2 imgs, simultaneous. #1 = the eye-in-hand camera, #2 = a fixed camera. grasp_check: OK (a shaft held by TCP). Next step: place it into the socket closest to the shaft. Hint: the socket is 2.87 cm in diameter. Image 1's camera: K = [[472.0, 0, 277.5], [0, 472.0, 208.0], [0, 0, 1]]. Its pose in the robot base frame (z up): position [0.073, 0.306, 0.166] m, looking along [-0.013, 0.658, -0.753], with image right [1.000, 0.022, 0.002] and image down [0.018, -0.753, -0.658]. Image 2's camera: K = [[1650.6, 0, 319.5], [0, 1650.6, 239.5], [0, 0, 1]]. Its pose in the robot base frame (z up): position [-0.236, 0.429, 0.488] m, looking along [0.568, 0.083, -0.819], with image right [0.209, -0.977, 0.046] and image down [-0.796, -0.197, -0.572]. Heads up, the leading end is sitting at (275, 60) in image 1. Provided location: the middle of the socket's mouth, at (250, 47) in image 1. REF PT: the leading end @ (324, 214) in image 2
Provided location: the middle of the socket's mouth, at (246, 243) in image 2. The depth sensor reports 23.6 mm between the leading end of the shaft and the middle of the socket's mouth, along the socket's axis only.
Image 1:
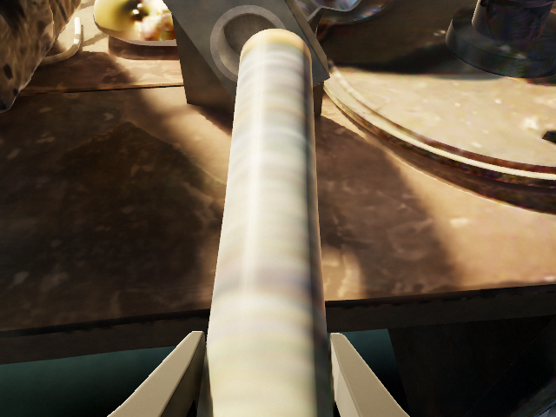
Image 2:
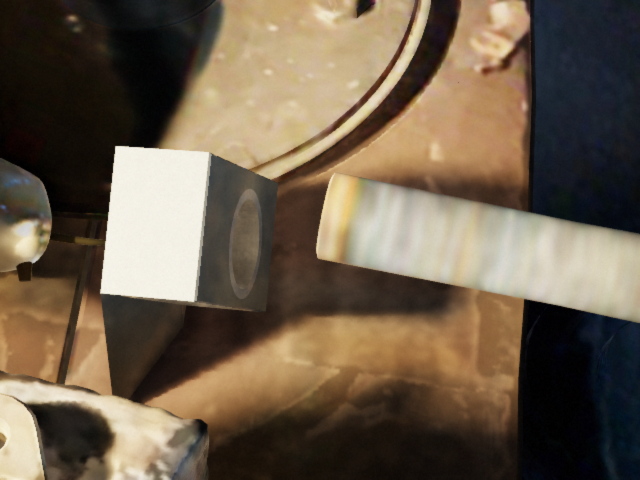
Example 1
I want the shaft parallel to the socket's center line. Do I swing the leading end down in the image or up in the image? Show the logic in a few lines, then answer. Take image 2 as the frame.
Leading end at (324, 214)
50 mm back along its center line: (479, 246)
If it were straight, that would be at (480, 226)
The difference has a component of 19.3 px down in the image
At about 3.2 px/mm, that's 19.3 / 3.2 = 6.0 mm
Its back end leans asin(6.0 / 50) = 7° that way, so its leading end points up in the image
=> Down
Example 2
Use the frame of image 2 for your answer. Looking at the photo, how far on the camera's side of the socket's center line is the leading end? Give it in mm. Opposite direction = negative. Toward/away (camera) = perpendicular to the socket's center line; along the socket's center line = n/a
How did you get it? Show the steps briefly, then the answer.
Image 2: leading end at (324, 214), socket at (246, 243)
Image 1: leading end at (275, 60), socket at (250, 47)
Let g be the gap along the axis, d the offset away from image 2's camera, and s the offset downward in image 2
s ≈ -11.2 mm
In image 2 it looks 24.0 mm out along the axis: 0.96 g + 0.29 d = 24.0
In image 1 it looks 10.9 mm across the axis (right is positive): 0.76 d - 0.65 s = 10.9
Solving: g = 23.6 mm, d = 4.8 mm
=> -4.8
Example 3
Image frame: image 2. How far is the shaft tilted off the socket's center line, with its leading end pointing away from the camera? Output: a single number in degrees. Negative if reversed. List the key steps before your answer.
If it were straight, the shaft would be seen about 76° from end-on
It's seen about 86° from end-on
Its back end leans 86 - 76 = 10° farther from the camera, so its leading end points closer to the camera
=> -10
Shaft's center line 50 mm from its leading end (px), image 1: (273, 146)
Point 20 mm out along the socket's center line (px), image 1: (246, 63)
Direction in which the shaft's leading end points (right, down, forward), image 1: [0.01, -0.76, 0.65]
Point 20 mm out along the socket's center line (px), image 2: (306, 248)
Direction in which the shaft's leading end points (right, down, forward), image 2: [-0.98, -0.20, 0.07]
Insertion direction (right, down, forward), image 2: [-0.97, -0.08, 0.25]
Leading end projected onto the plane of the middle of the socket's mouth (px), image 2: (253, 209)
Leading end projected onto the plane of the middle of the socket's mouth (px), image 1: (277, 41)
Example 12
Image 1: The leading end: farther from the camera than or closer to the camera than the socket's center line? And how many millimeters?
Closer, 4.4 mm
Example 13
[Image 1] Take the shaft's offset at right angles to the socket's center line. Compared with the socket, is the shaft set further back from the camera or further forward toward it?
Further forward
